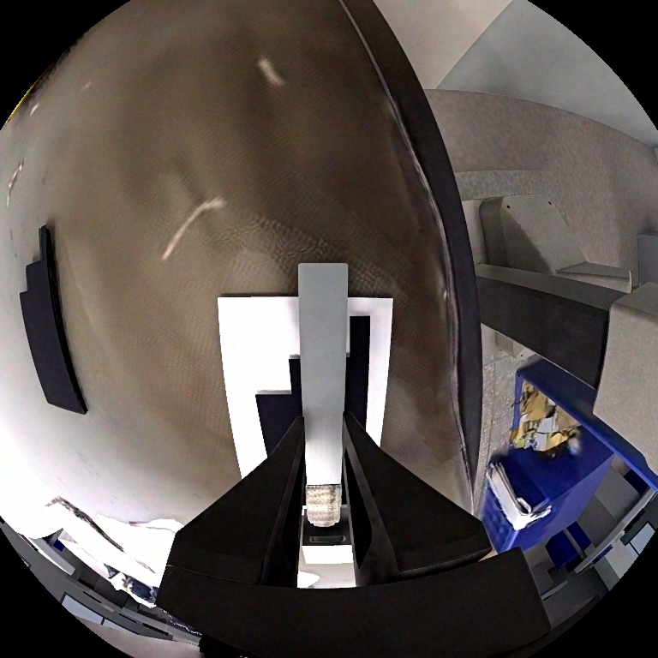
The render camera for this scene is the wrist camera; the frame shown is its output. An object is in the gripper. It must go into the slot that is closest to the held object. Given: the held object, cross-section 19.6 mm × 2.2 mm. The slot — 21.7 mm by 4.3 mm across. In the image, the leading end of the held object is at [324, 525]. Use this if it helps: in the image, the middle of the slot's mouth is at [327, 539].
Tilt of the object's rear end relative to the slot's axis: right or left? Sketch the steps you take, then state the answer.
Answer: Leading end at [324, 525]
50 mm back along its center line: [323, 476]
If it were straight, that would be at [320, 476]
The difference has a component of 2.9 px right
At about 2.01 px/mm, that's 2.9 / 2.01 = 1.4 mm
Its rear end leans asin(1.4 / 50) = 2° that way, so its leading end points left
=> Right

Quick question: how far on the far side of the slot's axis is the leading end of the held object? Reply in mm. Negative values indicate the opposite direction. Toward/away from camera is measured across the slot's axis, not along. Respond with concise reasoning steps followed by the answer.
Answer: Leading end at [324, 525], slot at [327, 539]
Gap along the axis ≈ 16.3 mm
Pushed straight in, it lands at [324, 536]
Its miss has a component of 2.2 px away from the camera
Scale that way ≈ 1.21 px/mm
Offset = 2.2 / 1.21 = 1.8 mm
=> 1.8

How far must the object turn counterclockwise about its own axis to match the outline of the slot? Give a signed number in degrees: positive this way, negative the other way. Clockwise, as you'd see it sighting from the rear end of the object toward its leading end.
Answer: -2

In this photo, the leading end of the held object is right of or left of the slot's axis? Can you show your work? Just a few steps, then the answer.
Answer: Leading end at [324, 525], slot at [327, 539]
Gap along the axis ≈ 16.3 mm
Pushed straight in, it lands at [324, 536]
Its miss has a component of 2.5 px left
Scale that way ≈ 1.52 px/mm
Offset = 2.5 / 1.52 = 1.6 mm
=> Left

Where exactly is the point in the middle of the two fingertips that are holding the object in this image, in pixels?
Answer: [323, 424]

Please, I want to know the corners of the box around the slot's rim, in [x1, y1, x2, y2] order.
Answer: [311, 536, 344, 541]

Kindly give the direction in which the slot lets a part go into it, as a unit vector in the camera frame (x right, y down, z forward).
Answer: [0.02, 0.96, 0.29]

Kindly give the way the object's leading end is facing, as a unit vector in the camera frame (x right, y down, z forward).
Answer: [-0.01, 0.96, 0.29]

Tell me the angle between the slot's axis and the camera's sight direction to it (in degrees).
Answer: 28

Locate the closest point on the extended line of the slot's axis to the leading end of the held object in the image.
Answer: [326, 527]
